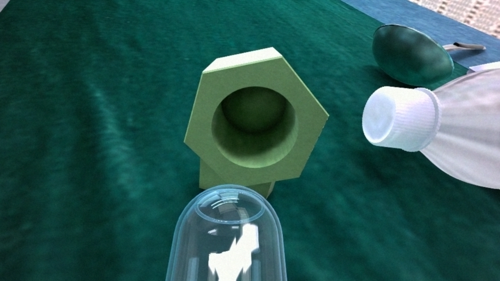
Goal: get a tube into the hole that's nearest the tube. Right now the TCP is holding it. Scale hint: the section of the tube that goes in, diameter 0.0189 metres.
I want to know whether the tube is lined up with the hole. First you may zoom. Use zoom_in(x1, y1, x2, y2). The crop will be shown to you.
zoom_in(110, 60, 330, 280)
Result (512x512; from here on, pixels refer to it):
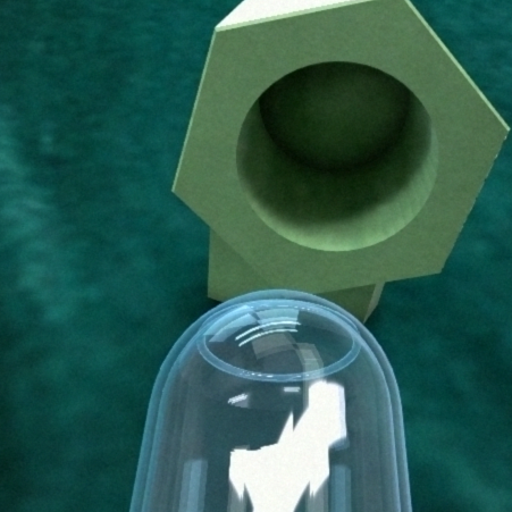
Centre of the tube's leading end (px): [280, 306]
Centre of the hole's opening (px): [337, 162]
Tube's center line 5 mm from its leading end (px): [278, 361]
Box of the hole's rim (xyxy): [236, 61, 438, 251]
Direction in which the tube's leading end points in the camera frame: [-0.01, -0.75, 0.66]
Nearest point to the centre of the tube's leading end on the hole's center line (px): [341, 252]
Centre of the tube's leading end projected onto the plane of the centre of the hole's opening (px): [293, 204]
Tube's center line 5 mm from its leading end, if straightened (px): [276, 343]

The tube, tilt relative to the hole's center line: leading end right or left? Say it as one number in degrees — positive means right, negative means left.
-2

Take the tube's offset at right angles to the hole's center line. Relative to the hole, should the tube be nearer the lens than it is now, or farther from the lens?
Nearer

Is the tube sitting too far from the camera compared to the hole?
Yes

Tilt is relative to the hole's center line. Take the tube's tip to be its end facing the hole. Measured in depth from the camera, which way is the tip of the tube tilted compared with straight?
Toward the camera

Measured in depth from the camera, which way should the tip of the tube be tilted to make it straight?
Away from the camera
